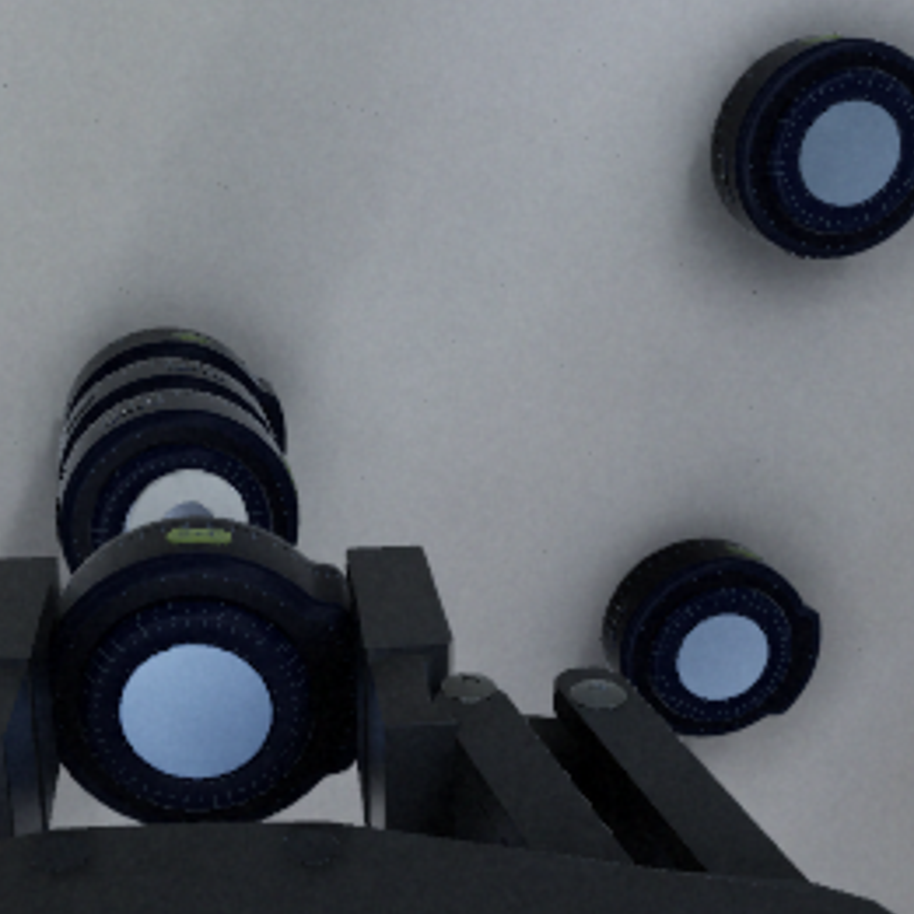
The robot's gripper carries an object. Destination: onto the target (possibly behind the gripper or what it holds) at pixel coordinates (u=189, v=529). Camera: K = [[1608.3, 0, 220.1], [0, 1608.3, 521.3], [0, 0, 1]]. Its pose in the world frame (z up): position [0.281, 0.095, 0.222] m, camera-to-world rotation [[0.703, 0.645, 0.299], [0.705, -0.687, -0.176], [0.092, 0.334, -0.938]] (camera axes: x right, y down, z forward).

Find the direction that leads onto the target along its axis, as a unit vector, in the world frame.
[0.00, 0.00, -1.00]

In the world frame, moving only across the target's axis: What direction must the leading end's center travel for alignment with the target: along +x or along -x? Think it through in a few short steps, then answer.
Move right ≈ 0.8 mm, along [0.56, 0.83, 0.00]
Move farther from the camera ≈ 0.3 mm, along [0.83, -0.56, 0.00]
x: 0.8 × 0.56 + 0.3 × 0.83 = 0.7 mm
So: +x

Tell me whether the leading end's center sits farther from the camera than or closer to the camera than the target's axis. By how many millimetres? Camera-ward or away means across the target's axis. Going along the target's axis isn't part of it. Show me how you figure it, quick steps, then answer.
Leading end at (208, 651), target at (189, 529)
Gap along the axis ≈ 35.3 mm
Pushed straight on, it lands at (182, 528)
Its miss has a component of 2.3 px closer to the camera
Scale that way ≈ 7.92 px/mm
Offset = 2.3 / 7.92 = 0.3 mm
So: Closer, 0.3 mm

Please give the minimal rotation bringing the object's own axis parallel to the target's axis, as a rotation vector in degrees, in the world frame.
[-6, 2, 0]

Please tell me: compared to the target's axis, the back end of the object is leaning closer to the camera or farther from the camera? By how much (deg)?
Farther, 2°
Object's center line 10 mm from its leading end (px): (206, 700)
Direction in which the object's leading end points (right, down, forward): [0.01, -0.39, 0.92]
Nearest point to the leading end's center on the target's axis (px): (216, 652)
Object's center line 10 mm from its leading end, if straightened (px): (217, 695)
